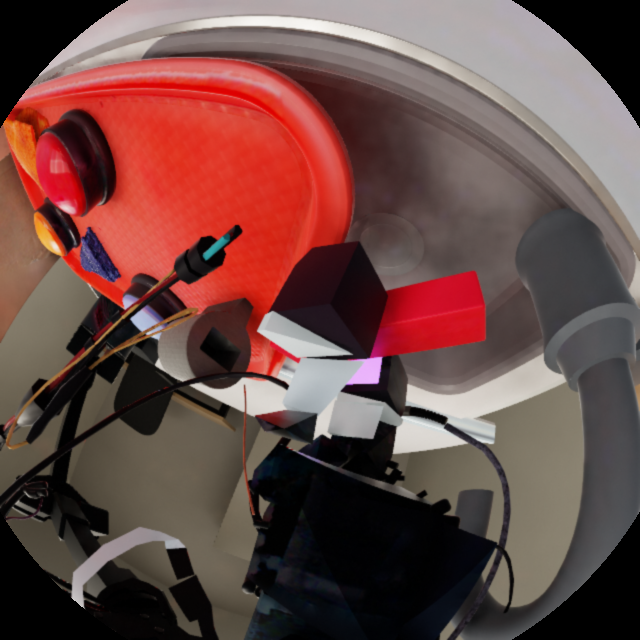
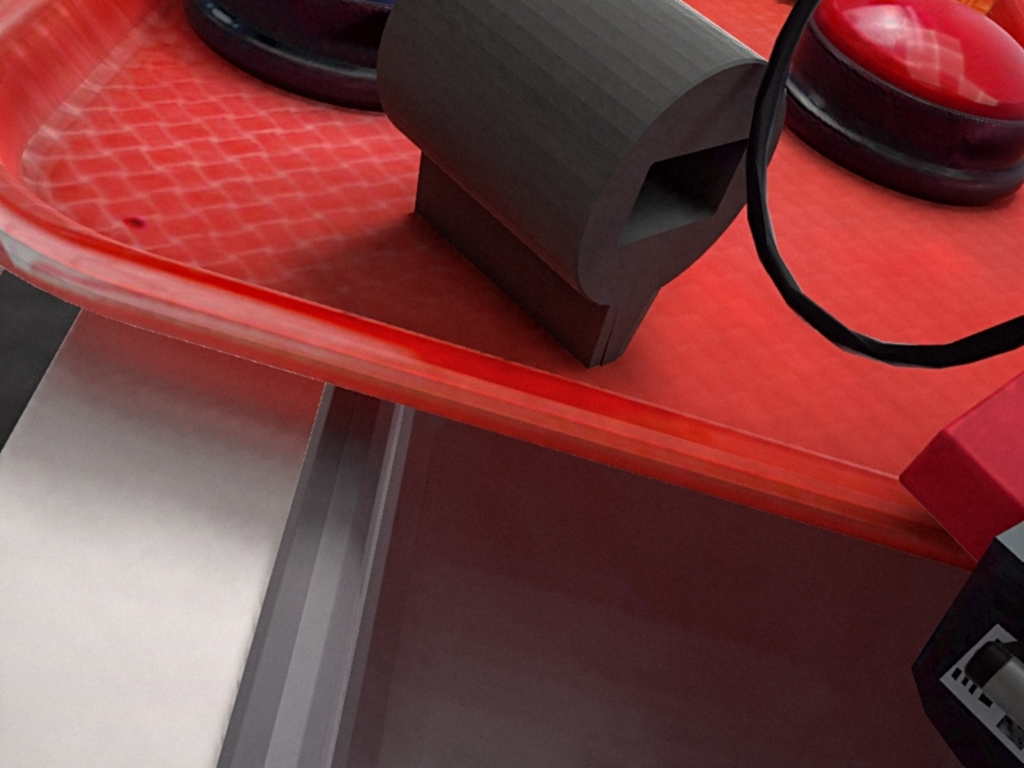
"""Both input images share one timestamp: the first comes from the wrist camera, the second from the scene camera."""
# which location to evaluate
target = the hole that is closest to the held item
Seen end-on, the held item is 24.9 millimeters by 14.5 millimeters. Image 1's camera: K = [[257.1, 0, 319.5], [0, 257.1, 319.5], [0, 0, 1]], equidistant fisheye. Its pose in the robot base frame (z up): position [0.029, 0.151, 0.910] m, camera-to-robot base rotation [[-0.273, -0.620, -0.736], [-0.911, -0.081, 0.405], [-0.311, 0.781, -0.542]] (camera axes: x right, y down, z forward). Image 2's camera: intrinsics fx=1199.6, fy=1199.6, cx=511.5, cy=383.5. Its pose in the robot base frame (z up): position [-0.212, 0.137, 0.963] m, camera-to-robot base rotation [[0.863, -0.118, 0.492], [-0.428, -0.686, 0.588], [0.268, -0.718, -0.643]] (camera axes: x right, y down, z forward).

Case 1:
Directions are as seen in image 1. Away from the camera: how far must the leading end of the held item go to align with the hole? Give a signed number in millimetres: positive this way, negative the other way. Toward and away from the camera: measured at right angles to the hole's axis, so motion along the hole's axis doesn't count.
0
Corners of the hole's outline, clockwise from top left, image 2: x=651, y=162, x=751, y=136, x=714, y=215, x=616, y=247
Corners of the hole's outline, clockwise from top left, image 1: x=212, y=325, x=241, y=351, x=230, y=372, x=199, y=348
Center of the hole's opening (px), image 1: x=221, y=349
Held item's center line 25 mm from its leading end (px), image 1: x=335, y=335
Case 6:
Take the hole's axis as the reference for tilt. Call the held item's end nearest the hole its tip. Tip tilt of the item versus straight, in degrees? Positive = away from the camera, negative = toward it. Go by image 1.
-4°
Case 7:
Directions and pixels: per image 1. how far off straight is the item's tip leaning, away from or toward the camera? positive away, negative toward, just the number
-4°
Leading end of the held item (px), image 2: x=964, y=420
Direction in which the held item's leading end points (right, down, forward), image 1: [-0.84, 0.18, 0.52]
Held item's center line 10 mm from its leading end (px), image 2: x=1013, y=468
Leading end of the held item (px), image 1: x=289, y=343
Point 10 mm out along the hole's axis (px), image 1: x=229, y=349
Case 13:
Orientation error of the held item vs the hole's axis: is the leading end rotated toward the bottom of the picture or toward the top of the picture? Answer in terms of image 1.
Down
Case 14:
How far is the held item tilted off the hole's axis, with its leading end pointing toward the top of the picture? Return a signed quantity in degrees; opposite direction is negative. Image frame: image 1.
-6
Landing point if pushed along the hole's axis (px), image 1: x=220, y=345
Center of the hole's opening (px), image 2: x=685, y=191
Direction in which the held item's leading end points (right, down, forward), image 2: [-0.61, -0.71, 0.35]
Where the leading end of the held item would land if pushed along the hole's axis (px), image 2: x=688, y=199
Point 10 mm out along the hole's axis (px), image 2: x=726, y=224
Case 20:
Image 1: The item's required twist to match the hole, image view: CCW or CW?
CW
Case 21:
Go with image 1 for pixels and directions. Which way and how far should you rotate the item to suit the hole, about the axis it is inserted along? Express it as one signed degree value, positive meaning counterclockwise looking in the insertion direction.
-11°
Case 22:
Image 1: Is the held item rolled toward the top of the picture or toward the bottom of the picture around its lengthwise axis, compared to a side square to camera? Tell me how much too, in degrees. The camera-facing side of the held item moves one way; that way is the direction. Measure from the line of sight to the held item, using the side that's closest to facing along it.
31° up
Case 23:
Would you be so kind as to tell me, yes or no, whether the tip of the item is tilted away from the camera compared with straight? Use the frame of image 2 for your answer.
No
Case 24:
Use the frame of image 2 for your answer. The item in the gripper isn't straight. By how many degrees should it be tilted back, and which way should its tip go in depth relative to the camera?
4°, tip away from the camera
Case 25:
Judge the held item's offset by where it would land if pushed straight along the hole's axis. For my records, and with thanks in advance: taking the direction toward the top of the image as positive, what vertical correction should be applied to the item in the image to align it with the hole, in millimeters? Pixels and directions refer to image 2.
+1 mm
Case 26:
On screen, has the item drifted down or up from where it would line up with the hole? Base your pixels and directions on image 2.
Down
